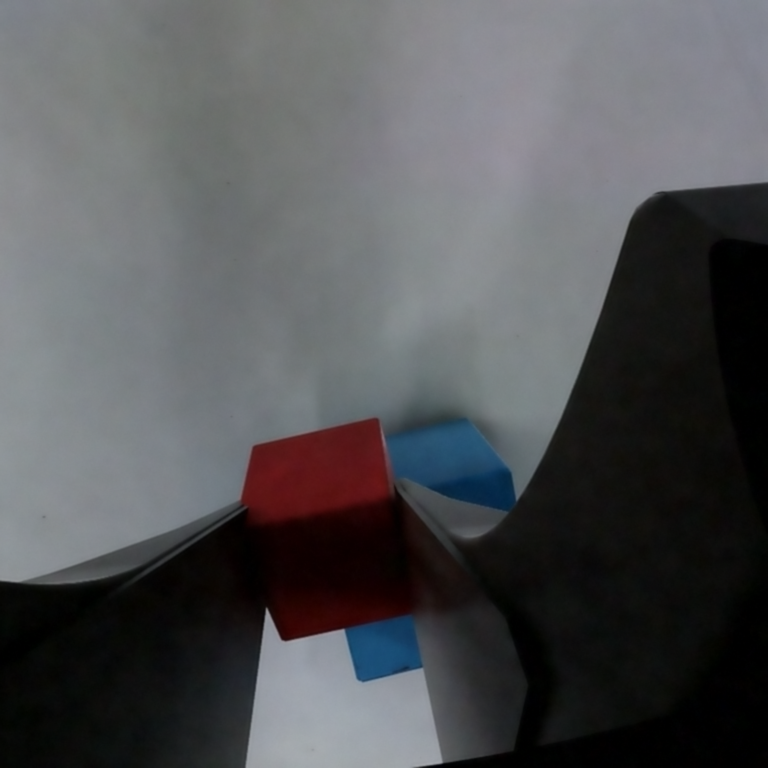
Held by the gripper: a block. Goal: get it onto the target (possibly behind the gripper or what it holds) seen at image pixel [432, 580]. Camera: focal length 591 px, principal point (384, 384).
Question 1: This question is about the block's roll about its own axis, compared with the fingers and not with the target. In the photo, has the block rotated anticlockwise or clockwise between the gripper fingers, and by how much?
It has rotated 9° anticlockwise between the fingers.
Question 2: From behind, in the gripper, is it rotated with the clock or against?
against
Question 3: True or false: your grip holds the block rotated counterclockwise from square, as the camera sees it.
True
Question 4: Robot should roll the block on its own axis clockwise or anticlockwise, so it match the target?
clockwise
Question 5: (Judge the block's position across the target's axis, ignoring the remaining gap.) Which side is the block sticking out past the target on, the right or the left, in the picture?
left
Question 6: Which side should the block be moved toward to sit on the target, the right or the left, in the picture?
right
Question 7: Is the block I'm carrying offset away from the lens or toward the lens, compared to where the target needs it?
It's offset toward the lens.
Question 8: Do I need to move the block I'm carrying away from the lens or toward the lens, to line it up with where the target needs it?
I need to move it away from the lens.
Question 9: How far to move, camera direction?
33.2 mm away from the camera.
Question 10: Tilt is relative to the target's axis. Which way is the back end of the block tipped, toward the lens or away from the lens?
Away from the lens
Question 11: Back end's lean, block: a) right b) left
b
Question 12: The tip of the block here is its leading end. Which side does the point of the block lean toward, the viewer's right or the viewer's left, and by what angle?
The viewer's right, 3°
